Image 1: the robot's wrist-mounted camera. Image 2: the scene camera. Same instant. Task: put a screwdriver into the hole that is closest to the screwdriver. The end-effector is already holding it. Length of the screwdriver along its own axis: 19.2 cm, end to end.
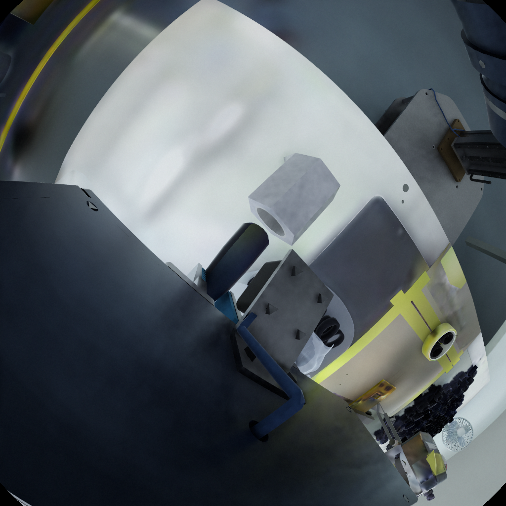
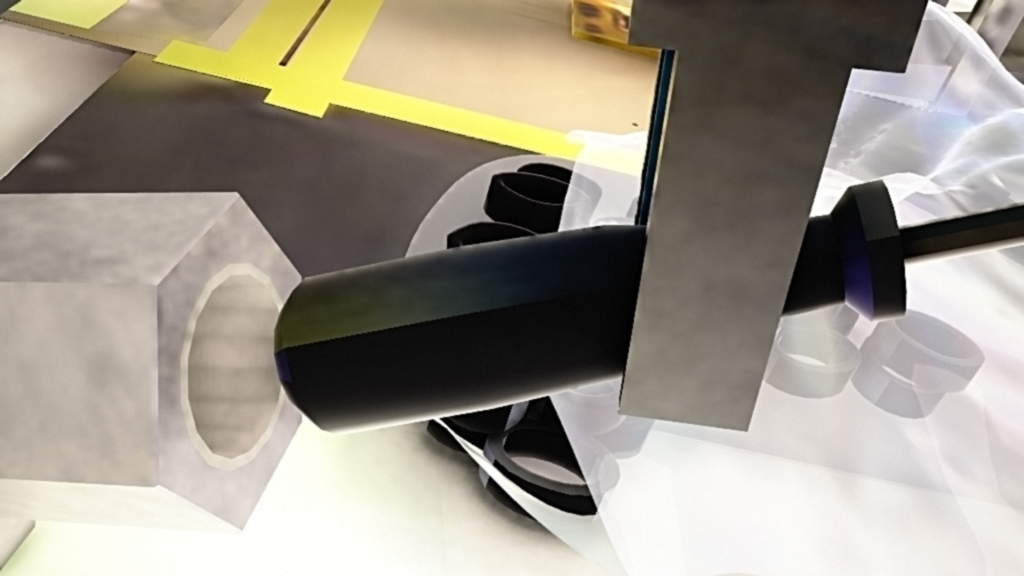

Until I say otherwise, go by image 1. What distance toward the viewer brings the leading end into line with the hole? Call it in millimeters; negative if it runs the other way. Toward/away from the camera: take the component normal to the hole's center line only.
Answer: -4.5

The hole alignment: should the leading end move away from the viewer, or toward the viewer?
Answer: Away

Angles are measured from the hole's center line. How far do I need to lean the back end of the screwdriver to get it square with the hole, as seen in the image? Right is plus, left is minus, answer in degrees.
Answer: -4°

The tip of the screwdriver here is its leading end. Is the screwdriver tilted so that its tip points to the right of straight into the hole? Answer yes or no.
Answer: no

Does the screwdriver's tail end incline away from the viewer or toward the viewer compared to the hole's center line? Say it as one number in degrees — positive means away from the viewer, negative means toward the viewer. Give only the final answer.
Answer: -12
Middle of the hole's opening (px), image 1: (270, 222)
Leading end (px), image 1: (258, 231)
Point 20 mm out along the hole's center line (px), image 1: (254, 238)
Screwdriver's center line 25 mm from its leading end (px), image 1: (240, 253)
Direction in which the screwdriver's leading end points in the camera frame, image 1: [0.59, -0.73, 0.34]
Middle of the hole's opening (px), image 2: (241, 364)
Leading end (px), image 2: (307, 357)
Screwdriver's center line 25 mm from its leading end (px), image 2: (449, 330)
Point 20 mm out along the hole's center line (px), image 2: (352, 368)
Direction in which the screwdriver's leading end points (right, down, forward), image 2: [-0.94, 0.19, 0.29]
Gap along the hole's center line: 13.9 mm
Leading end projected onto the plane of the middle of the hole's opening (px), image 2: (228, 355)
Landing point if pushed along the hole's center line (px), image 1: (270, 219)

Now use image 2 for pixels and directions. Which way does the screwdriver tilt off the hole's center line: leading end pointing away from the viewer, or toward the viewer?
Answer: Away

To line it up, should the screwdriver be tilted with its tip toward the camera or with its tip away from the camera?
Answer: Tilt it 7° with its tip toward the camera.
